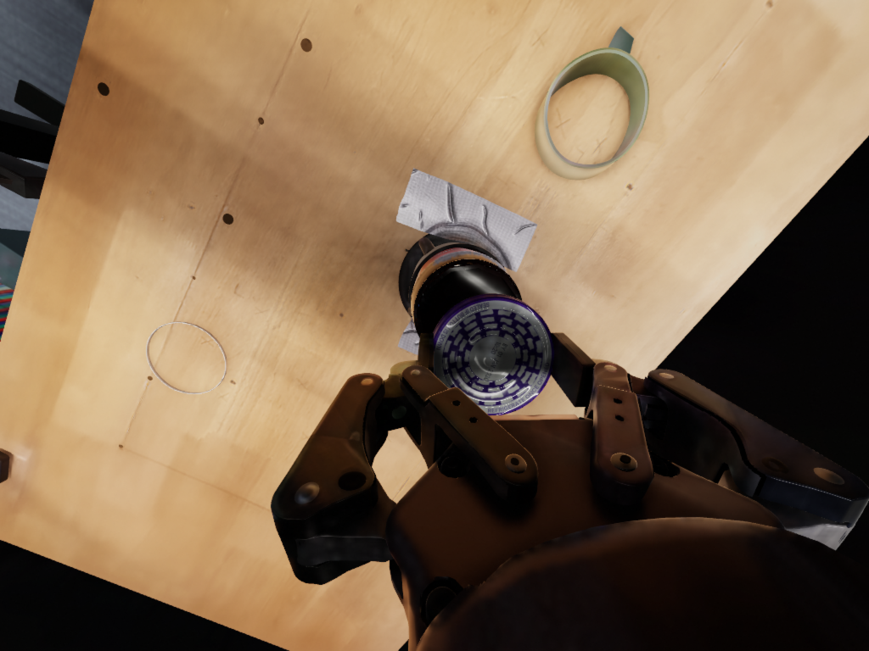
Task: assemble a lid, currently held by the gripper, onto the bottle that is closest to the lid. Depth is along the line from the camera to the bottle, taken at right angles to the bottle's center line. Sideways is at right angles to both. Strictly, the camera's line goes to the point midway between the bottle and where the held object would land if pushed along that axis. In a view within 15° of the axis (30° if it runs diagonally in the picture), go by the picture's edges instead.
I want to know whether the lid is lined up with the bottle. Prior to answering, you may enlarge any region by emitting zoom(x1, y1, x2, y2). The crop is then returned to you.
zoom(330, 210, 590, 470)
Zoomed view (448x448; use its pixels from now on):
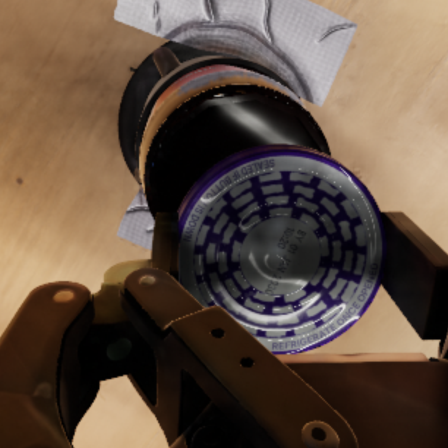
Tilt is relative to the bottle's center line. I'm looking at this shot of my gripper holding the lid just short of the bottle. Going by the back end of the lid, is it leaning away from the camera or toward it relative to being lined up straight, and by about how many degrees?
Toward the camera, 4°
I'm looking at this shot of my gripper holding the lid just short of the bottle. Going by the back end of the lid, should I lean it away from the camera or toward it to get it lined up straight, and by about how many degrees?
Away from the camera, 4°
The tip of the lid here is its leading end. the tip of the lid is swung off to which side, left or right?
left
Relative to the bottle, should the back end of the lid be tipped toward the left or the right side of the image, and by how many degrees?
Toward the left side, 2 degrees
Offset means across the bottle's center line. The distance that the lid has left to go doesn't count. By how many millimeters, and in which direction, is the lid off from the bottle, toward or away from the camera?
20.8 mm away from the camera
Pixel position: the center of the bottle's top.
(241,187)
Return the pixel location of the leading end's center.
(275,249)
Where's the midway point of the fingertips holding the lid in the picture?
(271,232)
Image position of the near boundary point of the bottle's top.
(200,103)
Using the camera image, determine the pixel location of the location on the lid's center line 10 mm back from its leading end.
(281,258)
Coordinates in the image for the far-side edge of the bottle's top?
(279,264)
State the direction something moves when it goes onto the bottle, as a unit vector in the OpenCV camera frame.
[-0.01, -0.28, 0.96]
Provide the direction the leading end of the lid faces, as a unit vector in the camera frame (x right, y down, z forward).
[-0.02, -0.20, 0.98]
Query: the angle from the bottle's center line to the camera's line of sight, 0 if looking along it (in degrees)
16
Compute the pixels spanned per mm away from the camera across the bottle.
3.0
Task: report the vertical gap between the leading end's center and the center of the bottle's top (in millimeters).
8.5
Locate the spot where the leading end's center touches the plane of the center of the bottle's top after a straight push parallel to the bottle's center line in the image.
(270,239)
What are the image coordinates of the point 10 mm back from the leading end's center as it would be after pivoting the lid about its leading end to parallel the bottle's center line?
(281,261)
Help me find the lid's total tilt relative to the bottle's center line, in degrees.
4
